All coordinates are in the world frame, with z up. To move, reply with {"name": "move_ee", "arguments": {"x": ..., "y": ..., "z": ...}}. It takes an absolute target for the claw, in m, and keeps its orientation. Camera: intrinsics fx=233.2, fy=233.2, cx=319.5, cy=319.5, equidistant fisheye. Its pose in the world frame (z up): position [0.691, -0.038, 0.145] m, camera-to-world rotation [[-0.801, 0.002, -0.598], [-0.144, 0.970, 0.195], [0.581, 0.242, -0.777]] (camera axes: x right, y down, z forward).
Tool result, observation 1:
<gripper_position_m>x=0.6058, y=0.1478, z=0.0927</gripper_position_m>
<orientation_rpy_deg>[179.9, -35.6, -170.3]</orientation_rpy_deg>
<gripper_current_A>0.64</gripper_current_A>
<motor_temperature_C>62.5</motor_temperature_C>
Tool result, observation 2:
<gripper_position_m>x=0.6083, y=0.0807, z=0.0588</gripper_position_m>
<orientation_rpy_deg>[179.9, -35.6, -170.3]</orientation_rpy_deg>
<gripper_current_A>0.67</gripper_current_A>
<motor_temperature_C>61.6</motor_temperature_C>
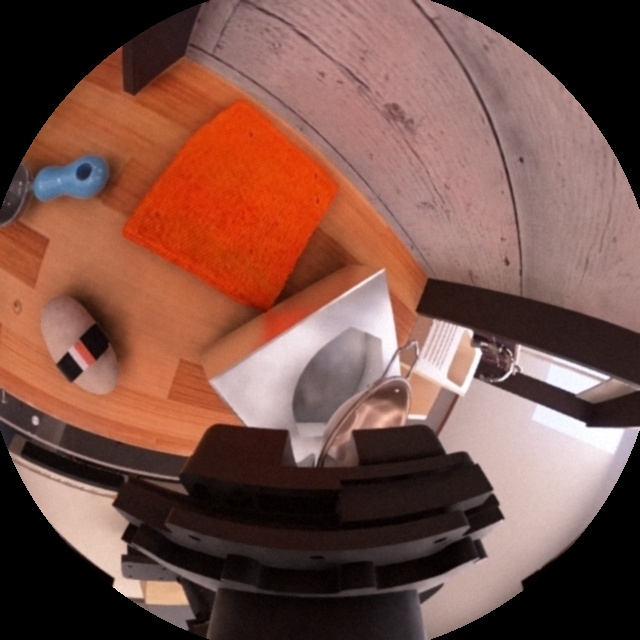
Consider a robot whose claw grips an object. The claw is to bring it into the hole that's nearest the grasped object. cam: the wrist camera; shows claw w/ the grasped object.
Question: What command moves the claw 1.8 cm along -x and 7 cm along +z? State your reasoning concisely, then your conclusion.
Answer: Now at x=0.6083, y=0.0807, z=0.0588
Move by x=-0.0180, y=0.0000, z=0.0700
x: 0.6083 - 0.0180 = 0.5903
y: 0.0807 + 0.0000 = 0.0807
z: 0.0588 + 0.0700 = 0.1288
So: {"name": "move_ee", "arguments": {"x": 0.5903, "y": 0.0807, "z": 0.1288}}
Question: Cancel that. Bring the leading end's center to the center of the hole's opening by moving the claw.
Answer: {"name": "move_ee", "arguments": {"x": 0.6131, "y": 0.0489, "z": 0.0550}}
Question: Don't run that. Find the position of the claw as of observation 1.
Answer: x=0.6058, y=0.1478, z=0.0927
